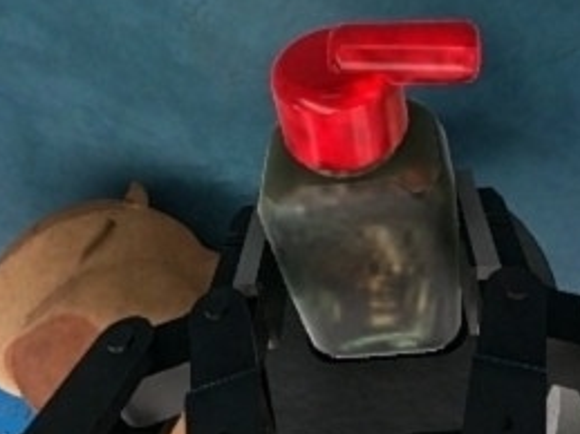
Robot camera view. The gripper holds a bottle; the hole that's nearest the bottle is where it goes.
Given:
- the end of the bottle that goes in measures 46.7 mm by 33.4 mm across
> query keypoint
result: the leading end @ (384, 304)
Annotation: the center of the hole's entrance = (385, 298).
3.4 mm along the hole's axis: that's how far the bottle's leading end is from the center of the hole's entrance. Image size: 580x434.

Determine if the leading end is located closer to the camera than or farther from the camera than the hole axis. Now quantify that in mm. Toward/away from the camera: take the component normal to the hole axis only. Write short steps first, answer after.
Leading end at (384, 304), hole at (385, 298)
Gap along the axis ≈ 3.4 mm
Pushed straight in, it lands at (386, 309)
Its miss has a component of 10.7 px closer to the camera
Scale that way ≈ 2.87 px/mm
Offset = 10.7 / 2.87 = 3.7 mm
So: closer, 3.7 mm
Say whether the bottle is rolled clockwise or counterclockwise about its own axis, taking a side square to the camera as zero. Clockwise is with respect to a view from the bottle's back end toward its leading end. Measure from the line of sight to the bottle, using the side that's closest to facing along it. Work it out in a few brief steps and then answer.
Across its leading end, its midline runs from (319, 310) to (450, 298)
Square to the camera, that would run from (320, 319) to (448, 289)
So it's rolled about 9° clockwise
So: clockwise
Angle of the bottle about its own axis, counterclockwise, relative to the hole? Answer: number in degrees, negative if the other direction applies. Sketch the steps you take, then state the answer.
Across its leading end, its midline runs from (319, 310) to (450, 298)
Matched to the hole, that would run from (320, 307) to (451, 301)
So it's rolled about 2° counterclockwise
So: 2
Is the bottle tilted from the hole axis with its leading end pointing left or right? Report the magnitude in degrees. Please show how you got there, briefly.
Leading end at (384, 304)
50 mm back along its center line: (363, 207)
If it were straight, that would be at (348, 209)
The difference has a component of 14.5 px right
At about 3.85 px/mm, that's 14.5 / 3.85 = 3.8 mm
Its back end leans asin(3.8 / 50) = 4° that way, so its leading end points left
So: left, 4°
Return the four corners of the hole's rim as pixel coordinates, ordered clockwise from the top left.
(314, 254), (457, 239), (474, 353), (303, 365)
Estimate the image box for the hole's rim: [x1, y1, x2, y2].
[303, 239, 474, 365]
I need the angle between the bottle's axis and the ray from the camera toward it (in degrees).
29°
